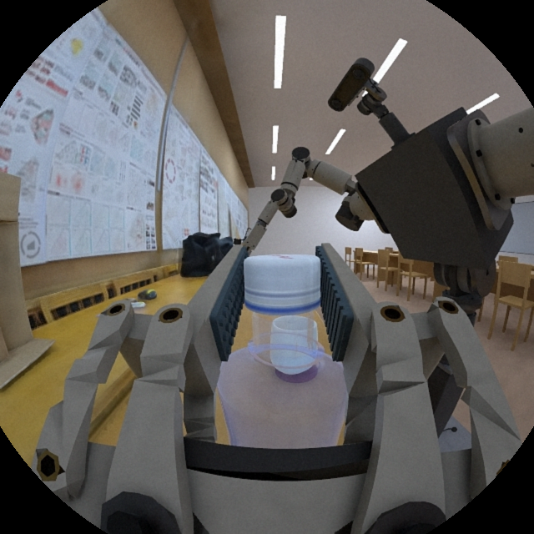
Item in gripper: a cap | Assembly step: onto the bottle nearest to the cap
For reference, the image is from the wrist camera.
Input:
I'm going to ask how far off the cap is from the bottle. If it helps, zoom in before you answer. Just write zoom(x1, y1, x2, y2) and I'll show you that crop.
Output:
zoom(220, 240, 340, 360)
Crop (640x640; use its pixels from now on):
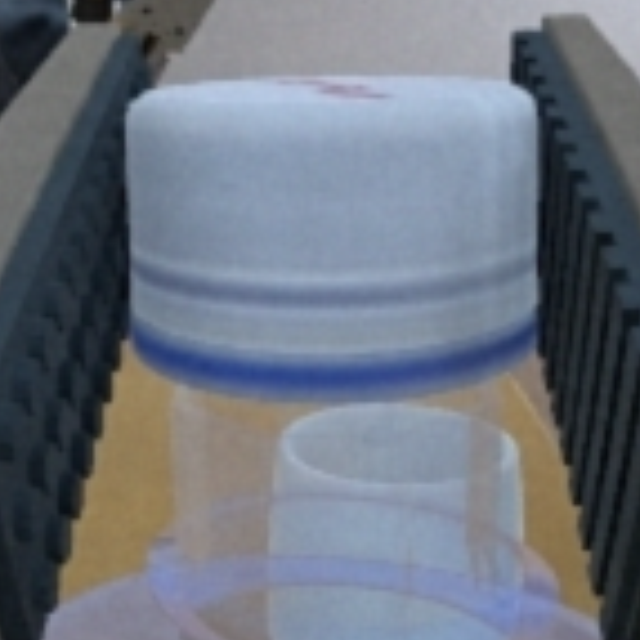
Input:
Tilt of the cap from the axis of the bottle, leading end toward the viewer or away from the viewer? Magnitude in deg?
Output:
0 deg
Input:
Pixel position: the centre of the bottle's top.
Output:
(334, 383)
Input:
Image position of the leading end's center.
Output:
(334, 337)
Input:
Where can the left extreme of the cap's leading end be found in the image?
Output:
(133, 338)
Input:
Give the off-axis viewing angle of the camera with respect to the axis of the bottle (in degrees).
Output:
72 deg
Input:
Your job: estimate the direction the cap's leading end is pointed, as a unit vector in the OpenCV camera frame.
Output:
[0.03, 0.99, 0.12]
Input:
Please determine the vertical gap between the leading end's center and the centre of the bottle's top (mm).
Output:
3.5 mm
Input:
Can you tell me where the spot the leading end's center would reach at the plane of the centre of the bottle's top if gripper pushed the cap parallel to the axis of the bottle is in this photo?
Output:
(335, 377)
